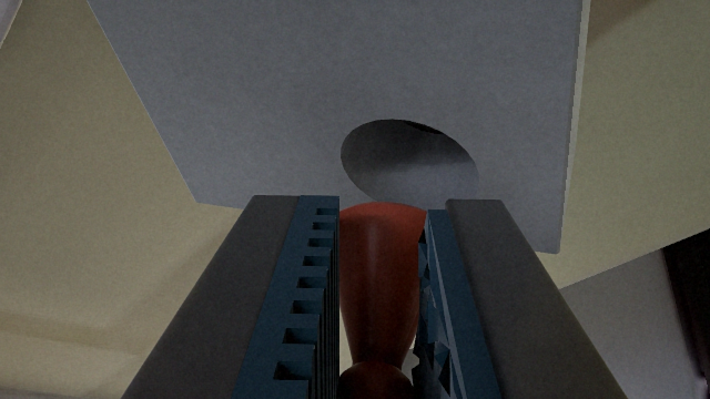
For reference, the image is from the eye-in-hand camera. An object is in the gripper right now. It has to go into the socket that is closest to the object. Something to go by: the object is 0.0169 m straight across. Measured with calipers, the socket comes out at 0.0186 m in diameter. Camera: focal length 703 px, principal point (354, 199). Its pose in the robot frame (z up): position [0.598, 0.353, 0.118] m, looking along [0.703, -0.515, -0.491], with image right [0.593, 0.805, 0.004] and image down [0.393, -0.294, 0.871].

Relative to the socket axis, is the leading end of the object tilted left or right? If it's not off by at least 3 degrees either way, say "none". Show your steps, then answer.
Leading end at (388, 236)
10 mm back along its center line: (382, 309)
If it were straight, that would be at (366, 304)
The difference has a component of 16.5 px right
At about 8.55 px/mm, that's 16.5 / 8.55 = 1.9 mm
Its rear end leans asin(1.9 / 10) = 11° that way, so its leading end points left
So: Left

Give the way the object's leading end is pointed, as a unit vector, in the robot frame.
[0.13, 0.04, -0.99]

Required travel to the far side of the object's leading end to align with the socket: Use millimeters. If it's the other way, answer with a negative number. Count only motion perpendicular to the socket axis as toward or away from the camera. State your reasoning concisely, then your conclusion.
Leading end at (388, 236), socket at (408, 170)
Gap along the axis ≈ 9.8 mm
Pushed straight in, it lands at (408, 178)
Its miss has a component of 7.3 px to the far side
Scale that way ≈ 4.69 px/mm
Offset = 7.3 / 4.69 = 1.6 mm
So: -1.6

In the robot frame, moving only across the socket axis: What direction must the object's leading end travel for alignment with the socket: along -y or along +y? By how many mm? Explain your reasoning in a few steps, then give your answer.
Move right ≈ -0.3 mm, along [0.64, 0.70, 0.31]
Move to the far side ≈ -1.6 mm, along [0.72, -0.69, 0.09]
y: -0.3 × 0.7 + -1.6 × -0.69 = 0.9 mm
So: 0.9 mm +y

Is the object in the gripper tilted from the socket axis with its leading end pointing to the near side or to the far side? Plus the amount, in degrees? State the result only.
2 degrees to the near side

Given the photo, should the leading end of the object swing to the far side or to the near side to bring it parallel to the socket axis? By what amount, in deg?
2 degrees to the far side

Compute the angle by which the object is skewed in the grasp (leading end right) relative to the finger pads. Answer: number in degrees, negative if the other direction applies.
4

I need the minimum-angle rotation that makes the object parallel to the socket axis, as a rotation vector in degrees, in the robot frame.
[7, -9, 0]

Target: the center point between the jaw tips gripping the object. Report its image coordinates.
(375, 303)

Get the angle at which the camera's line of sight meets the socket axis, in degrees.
51

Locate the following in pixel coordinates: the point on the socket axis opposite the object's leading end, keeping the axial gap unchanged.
(388, 229)

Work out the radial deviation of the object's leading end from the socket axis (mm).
1.6
